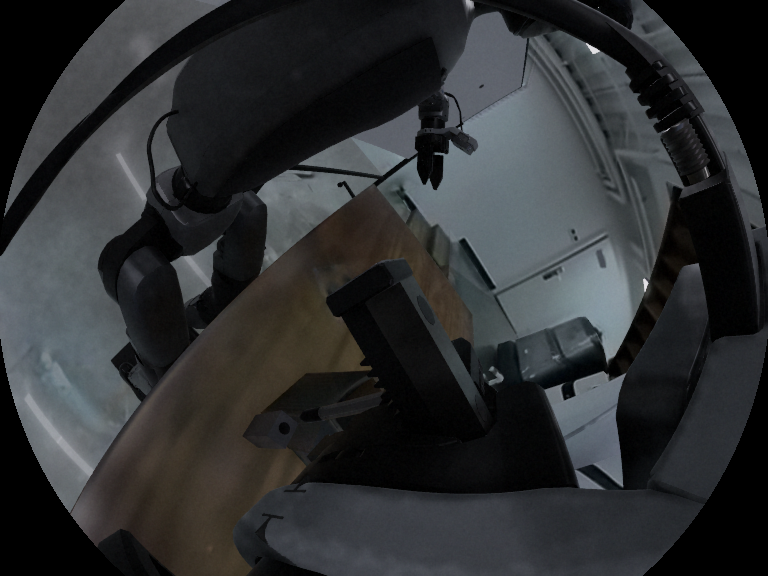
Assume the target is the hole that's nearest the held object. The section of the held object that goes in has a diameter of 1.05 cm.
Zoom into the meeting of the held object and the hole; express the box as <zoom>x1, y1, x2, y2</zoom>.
<zoom>270, 360, 370, 460</zoom>
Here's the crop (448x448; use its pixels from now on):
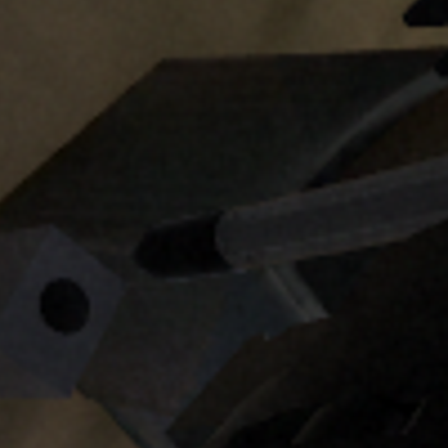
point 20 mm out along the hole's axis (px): (116, 301)
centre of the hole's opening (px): (64, 306)
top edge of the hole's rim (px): (59, 278)
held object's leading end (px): (137, 257)
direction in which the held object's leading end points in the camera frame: [-0.74, 0.44, 0.51]
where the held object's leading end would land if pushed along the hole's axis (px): (46, 270)
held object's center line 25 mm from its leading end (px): (218, 242)

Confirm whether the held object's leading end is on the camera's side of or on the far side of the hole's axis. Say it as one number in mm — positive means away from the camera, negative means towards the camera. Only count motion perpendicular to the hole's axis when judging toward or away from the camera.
-3

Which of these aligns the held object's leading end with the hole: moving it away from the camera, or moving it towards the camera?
away

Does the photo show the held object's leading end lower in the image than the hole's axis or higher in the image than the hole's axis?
higher

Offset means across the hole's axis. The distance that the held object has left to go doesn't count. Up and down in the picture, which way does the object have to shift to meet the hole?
Down
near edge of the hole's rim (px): (39, 309)
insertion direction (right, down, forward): [-0.75, 0.43, 0.50]
